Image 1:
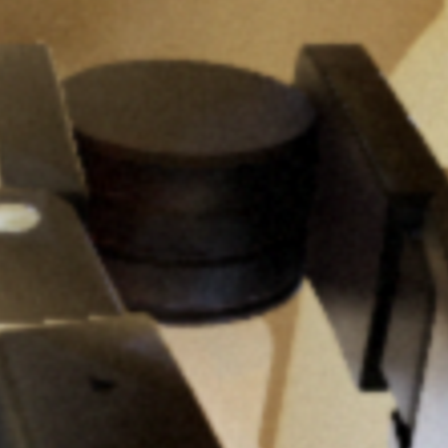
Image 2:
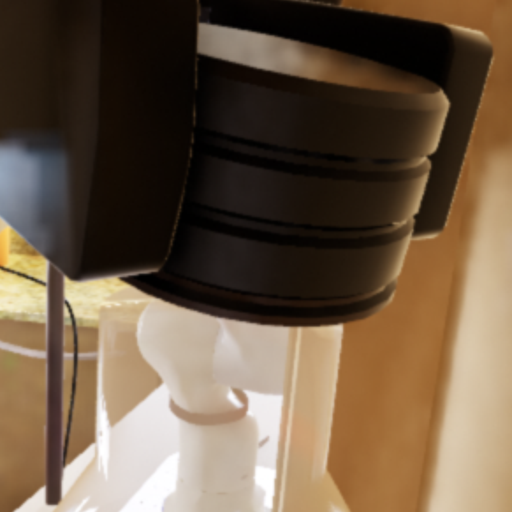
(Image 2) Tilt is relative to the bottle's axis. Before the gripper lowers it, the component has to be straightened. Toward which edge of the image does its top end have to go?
Left
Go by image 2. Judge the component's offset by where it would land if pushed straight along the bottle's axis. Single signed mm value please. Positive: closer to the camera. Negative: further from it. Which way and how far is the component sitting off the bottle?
4
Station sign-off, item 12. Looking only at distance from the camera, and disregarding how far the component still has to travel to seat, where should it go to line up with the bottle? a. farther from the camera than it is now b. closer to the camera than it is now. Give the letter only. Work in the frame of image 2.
a
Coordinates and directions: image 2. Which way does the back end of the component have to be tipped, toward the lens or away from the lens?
Away from the lens
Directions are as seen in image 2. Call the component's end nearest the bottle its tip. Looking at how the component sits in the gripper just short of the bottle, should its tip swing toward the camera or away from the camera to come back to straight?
Its tip should swing 8° toward the camera.
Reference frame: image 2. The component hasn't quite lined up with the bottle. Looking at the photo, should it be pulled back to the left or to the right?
It should be pulled back to the left.
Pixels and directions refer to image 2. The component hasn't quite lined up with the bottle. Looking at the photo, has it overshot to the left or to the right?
It has overshot to the right.
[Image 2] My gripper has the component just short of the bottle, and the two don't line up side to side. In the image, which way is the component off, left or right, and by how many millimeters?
Right, 2 mm
